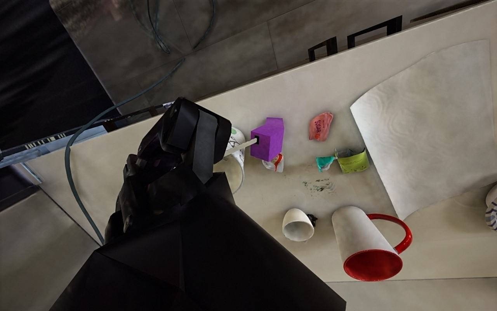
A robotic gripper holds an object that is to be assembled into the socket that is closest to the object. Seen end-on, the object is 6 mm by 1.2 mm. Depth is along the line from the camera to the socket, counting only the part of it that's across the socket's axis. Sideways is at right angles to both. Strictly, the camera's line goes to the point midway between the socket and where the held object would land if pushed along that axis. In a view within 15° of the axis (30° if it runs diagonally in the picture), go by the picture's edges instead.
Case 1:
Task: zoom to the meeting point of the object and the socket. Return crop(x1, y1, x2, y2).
crop(220, 80, 320, 180)
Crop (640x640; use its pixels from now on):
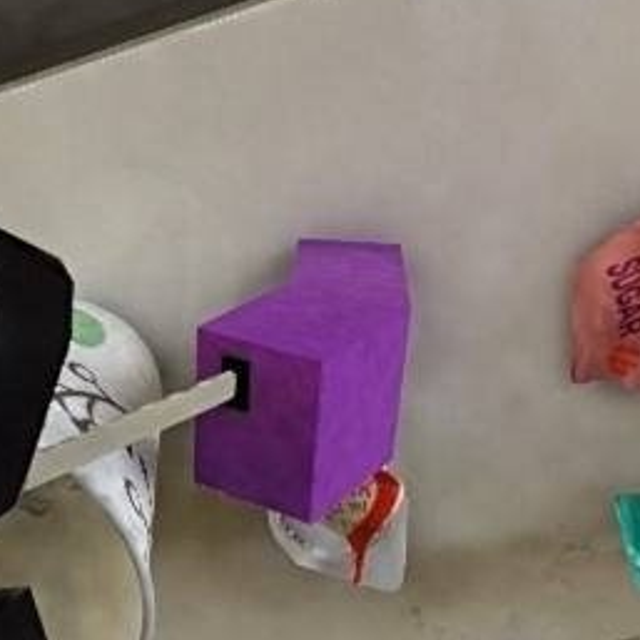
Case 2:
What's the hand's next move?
Swing the object's rear end 4 degrees down in the image, pivoting on its leading end. Shift the object 5 mm farther from the camera. Then guide it straight in.
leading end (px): (233, 383)
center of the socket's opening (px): (235, 383)
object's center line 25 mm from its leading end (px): (160, 415)
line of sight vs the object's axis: 38 degrees
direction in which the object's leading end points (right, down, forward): [0.60, -0.31, 0.73]
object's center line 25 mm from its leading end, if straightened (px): (162, 424)
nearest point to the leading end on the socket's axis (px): (219, 392)
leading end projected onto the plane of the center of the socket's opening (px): (248, 374)
